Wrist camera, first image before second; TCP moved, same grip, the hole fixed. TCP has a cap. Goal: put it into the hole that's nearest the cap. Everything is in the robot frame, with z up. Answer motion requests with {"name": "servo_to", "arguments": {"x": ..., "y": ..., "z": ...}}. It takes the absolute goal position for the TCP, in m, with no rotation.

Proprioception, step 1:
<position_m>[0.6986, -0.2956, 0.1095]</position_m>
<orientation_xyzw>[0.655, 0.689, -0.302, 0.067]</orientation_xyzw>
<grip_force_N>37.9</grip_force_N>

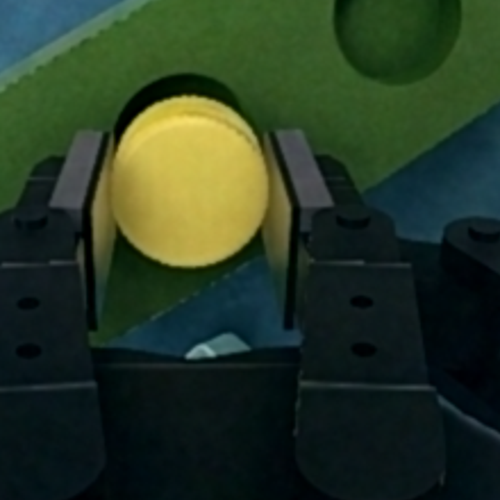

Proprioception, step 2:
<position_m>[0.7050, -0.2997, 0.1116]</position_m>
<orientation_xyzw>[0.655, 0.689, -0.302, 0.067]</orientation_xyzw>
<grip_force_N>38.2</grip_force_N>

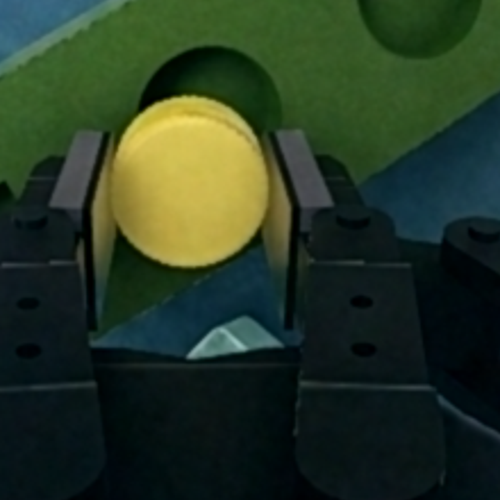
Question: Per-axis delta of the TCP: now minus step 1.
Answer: [0.0064, -0.0041, 0.0021]

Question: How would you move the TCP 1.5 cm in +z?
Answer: {"name": "servo_to", "arguments": {"x": 0.7050, "y": -0.2997, "z": 0.1266}}

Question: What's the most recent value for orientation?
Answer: [0.655, 0.689, -0.302, 0.067]
